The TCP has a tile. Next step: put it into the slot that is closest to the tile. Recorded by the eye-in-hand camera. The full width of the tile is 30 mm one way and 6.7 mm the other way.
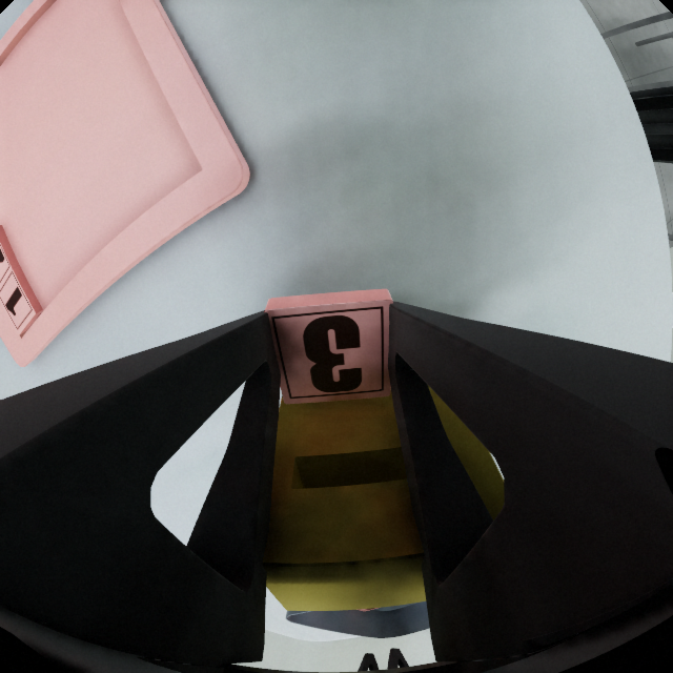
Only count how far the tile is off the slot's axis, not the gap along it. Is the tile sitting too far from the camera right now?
Yes
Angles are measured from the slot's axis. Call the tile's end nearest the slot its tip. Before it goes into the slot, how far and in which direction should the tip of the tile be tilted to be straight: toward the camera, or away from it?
8° toward the camera
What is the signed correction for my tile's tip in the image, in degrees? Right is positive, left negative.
2°
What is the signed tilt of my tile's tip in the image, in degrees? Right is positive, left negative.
-2°
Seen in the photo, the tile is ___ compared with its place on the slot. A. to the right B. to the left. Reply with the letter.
B
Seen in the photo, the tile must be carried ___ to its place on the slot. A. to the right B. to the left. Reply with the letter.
A
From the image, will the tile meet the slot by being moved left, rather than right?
No
